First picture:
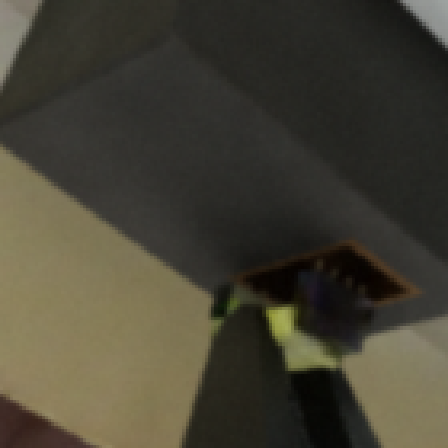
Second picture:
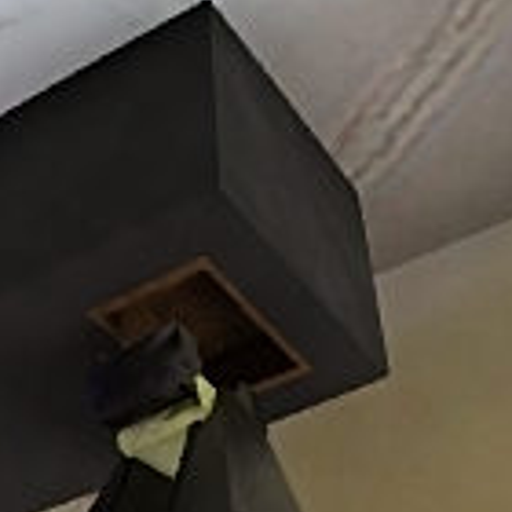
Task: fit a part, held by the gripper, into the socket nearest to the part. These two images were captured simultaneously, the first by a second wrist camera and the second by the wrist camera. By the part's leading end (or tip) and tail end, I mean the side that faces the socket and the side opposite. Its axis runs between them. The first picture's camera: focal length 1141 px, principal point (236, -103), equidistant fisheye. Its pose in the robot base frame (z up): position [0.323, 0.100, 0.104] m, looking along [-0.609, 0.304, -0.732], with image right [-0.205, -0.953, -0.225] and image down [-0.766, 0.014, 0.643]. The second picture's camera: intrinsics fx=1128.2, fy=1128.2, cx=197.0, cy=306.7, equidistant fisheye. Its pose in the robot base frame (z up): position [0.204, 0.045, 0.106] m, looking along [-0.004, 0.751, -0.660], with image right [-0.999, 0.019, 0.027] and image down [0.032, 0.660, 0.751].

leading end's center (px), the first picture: (298, 281)
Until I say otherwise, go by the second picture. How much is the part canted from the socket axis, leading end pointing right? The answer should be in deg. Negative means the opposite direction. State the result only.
-7.6
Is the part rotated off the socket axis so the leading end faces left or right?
left
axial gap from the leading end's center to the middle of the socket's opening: 0.14 cm
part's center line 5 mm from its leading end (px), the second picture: (181, 410)
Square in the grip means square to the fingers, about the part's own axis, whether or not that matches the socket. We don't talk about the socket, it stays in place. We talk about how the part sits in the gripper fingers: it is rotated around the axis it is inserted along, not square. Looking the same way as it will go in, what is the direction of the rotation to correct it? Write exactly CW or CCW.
CCW
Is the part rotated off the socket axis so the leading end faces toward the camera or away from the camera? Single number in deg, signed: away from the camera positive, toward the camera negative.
-1.1
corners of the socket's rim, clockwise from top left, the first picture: (240, 278), (347, 245), (409, 292), (302, 321)
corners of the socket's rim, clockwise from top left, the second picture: (102, 317), (204, 269), (299, 366), (203, 406)
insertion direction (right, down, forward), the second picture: [-0.03, -0.75, 0.66]
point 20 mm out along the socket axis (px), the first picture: (290, 432)
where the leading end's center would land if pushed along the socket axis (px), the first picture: (300, 271)
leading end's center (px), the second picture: (174, 369)
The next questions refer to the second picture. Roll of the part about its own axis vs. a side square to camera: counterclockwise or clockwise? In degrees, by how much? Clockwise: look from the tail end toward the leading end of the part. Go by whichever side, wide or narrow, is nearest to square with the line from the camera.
counterclockwise, 25.5 degrees
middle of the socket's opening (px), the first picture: (323, 285)
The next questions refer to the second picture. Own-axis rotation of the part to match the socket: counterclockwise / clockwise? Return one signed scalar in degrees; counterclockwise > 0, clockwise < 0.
2.5
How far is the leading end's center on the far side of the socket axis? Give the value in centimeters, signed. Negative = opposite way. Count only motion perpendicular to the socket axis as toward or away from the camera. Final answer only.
0.25
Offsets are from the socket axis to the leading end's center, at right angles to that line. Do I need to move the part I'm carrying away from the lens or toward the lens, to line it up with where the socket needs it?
I need to move it toward the lens.
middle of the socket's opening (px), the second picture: (203, 342)
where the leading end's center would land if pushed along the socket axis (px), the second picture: (174, 359)
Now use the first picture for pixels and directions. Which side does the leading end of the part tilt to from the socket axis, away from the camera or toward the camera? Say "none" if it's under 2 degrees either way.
toward
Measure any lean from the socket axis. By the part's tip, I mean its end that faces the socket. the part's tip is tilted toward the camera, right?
yes
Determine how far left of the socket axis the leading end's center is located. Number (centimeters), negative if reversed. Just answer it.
0.32
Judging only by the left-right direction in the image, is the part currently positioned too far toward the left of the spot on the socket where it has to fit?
Yes
